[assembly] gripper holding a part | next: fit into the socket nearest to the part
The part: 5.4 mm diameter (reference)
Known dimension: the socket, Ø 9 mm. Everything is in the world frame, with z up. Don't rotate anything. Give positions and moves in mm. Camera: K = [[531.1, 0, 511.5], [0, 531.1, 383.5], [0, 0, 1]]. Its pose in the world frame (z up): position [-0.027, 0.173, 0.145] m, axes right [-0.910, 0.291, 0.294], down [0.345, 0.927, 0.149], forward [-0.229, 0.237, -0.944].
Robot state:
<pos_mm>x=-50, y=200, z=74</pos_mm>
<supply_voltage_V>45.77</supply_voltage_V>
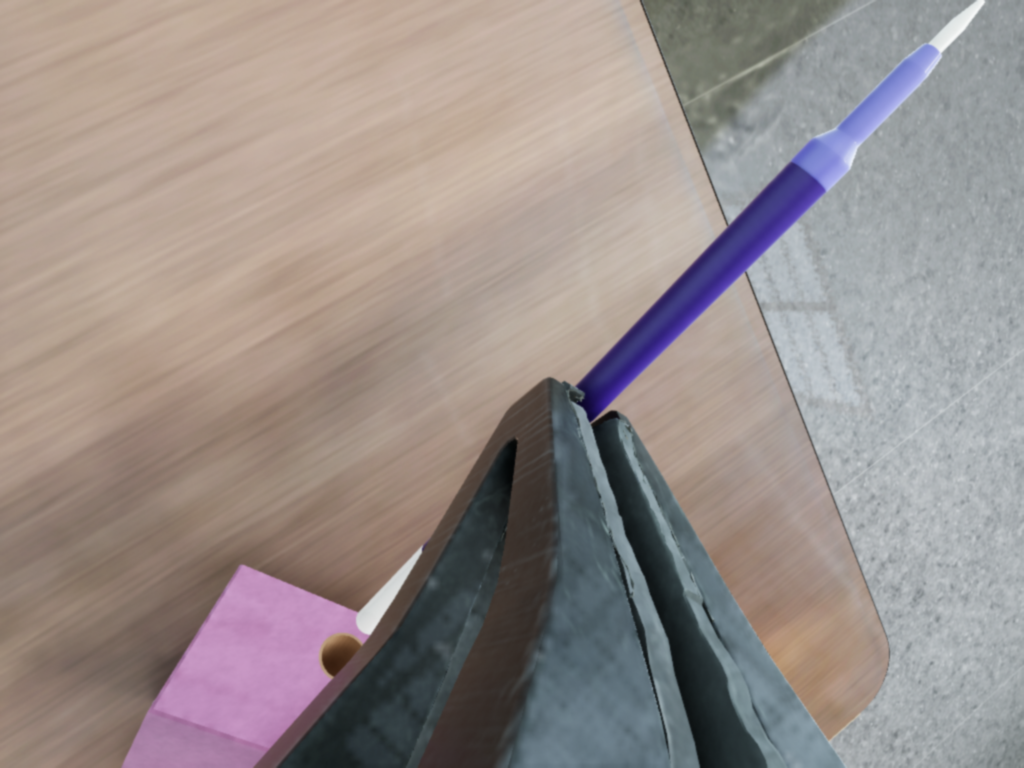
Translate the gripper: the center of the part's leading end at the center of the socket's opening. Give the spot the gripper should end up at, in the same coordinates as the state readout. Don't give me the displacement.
x=-43, y=206, z=73

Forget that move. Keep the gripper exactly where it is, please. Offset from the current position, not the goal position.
x=0, y=0, z=0

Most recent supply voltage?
45.77 V
